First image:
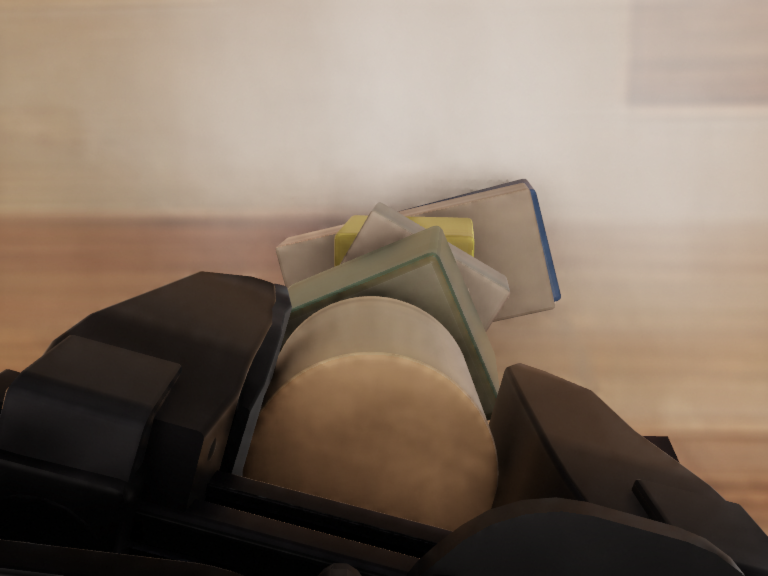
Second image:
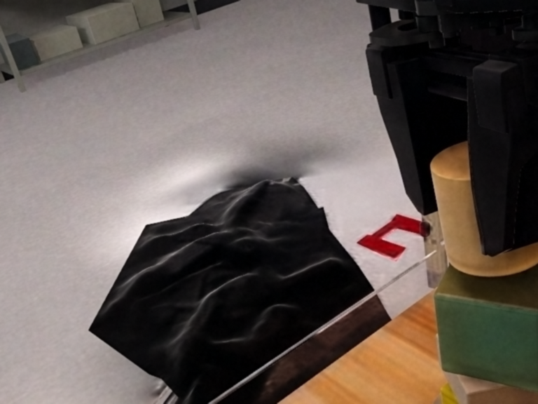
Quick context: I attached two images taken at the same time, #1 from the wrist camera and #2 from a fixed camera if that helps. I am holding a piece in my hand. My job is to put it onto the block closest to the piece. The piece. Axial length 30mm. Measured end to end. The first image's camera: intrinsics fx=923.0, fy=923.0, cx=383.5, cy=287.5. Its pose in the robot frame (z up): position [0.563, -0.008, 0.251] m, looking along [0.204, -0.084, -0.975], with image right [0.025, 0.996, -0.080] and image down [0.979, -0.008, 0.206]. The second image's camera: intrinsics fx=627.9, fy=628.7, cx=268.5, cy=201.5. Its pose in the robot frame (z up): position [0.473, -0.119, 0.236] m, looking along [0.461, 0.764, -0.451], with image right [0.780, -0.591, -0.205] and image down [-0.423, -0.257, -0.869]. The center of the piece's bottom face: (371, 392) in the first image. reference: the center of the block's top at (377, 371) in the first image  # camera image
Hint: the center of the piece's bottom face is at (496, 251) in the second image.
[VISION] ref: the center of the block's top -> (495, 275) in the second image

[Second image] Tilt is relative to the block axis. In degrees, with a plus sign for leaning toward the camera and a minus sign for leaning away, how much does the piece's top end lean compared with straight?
-3°
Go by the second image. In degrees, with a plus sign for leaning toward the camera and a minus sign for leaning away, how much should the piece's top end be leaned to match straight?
+3°
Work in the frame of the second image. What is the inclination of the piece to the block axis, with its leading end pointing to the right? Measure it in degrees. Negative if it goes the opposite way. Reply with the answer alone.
5
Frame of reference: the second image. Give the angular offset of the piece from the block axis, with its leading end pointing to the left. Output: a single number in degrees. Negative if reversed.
-5
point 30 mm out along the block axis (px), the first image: (355, 446)
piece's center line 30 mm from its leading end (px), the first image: (370, 476)
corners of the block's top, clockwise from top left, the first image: (249, 327), (436, 250), (506, 416), (323, 485)
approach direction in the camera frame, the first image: [0.08, -0.21, 0.98]
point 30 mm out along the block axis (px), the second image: (491, 186)
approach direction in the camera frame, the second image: [0.21, 0.87, 0.45]
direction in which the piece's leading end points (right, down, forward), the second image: [0.27, 0.88, 0.38]
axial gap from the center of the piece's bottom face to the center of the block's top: 8.6 mm
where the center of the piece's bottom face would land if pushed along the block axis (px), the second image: (497, 275)
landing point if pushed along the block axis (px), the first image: (376, 374)
